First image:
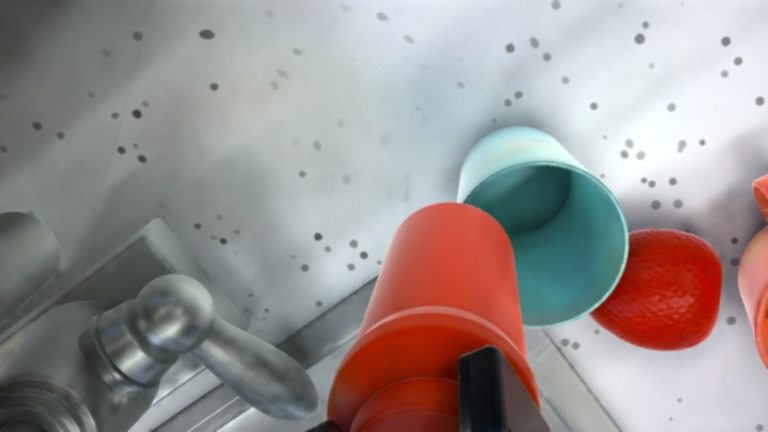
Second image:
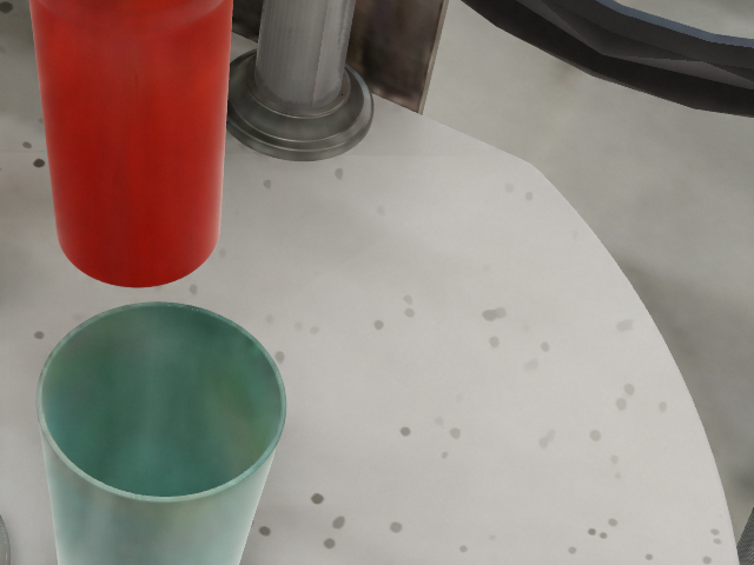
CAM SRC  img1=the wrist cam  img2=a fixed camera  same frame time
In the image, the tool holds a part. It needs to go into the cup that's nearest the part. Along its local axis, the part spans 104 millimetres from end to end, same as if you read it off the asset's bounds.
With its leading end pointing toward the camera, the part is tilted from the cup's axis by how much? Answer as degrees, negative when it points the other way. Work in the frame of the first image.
2
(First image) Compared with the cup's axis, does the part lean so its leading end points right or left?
Right
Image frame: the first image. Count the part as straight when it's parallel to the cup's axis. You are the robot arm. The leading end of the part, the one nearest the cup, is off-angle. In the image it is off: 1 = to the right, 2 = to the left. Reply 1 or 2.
1
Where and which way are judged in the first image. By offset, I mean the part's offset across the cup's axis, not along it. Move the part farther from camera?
Yes
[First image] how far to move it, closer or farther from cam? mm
farther, 9.1 mm
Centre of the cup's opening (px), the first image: (538, 247)
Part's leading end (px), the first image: (450, 259)
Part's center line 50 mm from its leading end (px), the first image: (440, 357)
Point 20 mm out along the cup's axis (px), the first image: (547, 274)
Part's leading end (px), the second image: (139, 232)
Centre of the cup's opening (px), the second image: (163, 396)
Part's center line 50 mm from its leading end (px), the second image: (132, 28)
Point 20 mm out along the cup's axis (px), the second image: (168, 331)
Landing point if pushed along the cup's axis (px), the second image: (134, 301)
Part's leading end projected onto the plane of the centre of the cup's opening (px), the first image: (449, 232)
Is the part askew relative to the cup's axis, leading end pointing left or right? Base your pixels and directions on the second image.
Right
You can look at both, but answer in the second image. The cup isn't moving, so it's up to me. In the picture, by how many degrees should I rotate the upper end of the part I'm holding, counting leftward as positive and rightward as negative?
-4°
